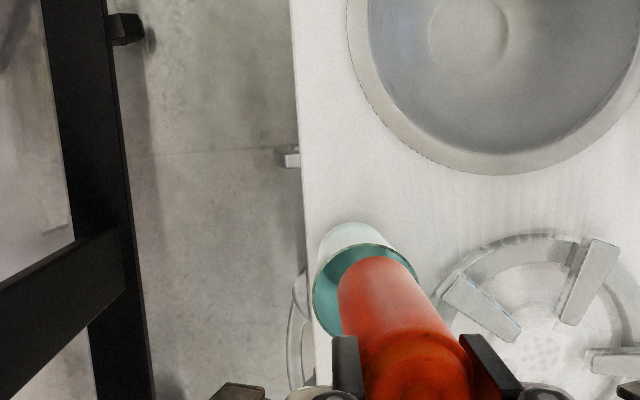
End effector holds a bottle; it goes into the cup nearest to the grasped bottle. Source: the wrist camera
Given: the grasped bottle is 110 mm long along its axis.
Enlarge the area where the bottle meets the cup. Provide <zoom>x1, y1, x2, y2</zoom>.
<zoom>230, 150, 470, 390</zoom>
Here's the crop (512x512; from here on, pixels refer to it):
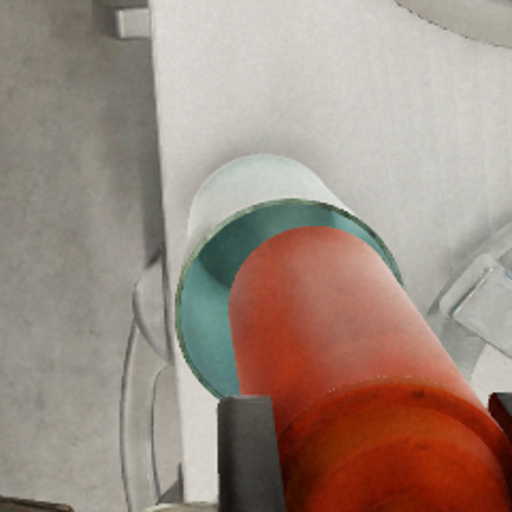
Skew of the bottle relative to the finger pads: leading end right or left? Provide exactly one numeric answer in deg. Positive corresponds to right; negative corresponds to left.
-1
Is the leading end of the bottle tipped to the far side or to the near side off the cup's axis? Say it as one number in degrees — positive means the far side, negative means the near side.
1
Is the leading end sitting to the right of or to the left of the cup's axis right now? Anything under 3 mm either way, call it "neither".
Right
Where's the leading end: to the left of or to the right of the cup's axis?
Right
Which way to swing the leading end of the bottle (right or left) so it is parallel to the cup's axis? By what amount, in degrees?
0 degrees
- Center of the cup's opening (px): [290, 312]
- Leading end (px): [312, 306]
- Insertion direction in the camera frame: [-0.02, -0.16, 0.99]
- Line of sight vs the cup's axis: 20 degrees
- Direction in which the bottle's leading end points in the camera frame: [-0.03, -0.15, 0.99]
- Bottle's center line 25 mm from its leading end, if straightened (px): [329, 352]
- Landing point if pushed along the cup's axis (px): [311, 305]
